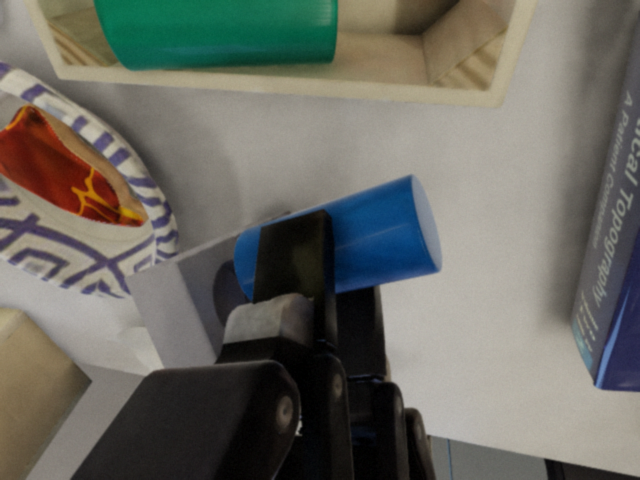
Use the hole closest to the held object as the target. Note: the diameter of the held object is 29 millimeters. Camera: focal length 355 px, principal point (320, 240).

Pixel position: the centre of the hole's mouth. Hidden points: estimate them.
(241, 297)
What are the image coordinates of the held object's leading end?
(260, 267)
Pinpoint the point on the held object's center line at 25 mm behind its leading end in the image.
(321, 250)
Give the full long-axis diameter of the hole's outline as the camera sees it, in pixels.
80 px
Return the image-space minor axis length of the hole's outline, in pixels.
51 px
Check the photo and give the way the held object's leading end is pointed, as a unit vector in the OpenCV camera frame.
[-0.86, 0.25, 0.44]
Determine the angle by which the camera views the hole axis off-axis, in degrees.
51.1°
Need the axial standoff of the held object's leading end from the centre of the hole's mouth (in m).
0.0247 m
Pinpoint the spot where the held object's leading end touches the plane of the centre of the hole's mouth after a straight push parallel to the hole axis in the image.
(209, 280)
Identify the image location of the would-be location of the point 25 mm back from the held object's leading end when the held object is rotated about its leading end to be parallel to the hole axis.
(322, 251)
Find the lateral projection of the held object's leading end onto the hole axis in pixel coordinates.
(290, 286)
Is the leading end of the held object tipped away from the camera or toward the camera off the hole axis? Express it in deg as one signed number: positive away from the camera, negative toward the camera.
1.3
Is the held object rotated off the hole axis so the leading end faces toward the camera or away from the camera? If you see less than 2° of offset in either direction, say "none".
none
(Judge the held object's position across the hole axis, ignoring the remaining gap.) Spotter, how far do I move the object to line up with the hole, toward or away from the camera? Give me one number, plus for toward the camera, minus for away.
-16.6 mm
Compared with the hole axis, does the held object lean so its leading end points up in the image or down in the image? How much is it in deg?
down, 0.3°
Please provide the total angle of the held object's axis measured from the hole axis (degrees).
1.3°
